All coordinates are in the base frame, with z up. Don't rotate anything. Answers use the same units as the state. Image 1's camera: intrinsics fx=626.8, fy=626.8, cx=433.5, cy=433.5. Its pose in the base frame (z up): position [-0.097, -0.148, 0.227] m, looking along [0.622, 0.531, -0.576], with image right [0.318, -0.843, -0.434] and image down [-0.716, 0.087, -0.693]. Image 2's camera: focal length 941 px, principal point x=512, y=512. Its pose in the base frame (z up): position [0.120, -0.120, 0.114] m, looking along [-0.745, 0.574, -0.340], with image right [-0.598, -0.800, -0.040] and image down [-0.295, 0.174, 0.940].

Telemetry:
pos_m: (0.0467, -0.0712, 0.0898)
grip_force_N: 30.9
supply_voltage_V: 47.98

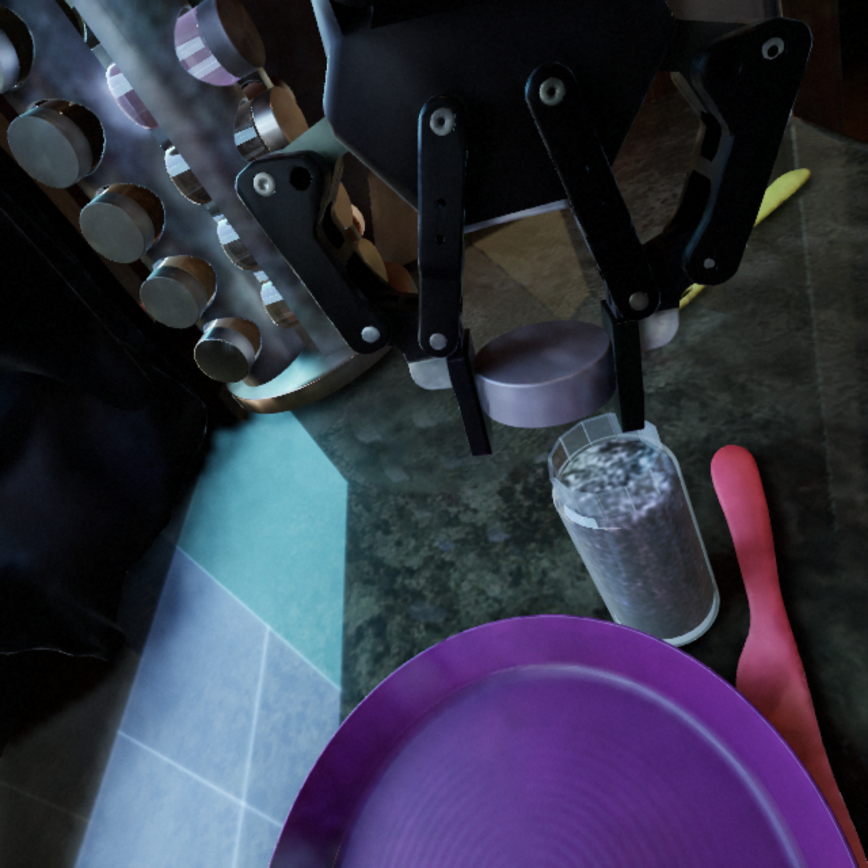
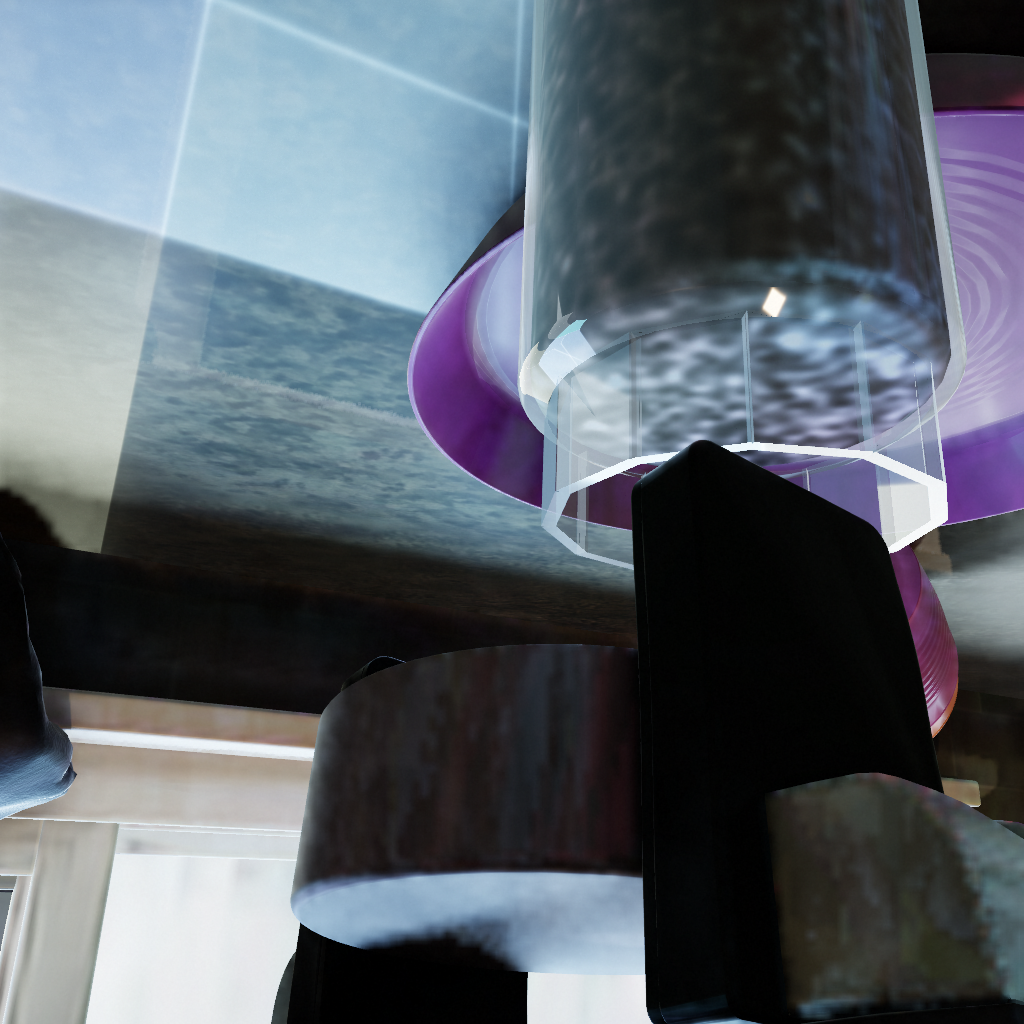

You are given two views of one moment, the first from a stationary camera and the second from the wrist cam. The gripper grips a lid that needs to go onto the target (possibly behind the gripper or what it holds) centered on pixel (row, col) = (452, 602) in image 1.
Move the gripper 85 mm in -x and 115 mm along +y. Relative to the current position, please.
(-0.0850, 0.1150, 0.0000)
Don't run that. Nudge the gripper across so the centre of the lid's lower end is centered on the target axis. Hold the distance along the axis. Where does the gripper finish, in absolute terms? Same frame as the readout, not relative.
(0.0382, -0.0843, 0.0898)
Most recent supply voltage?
47.98 V
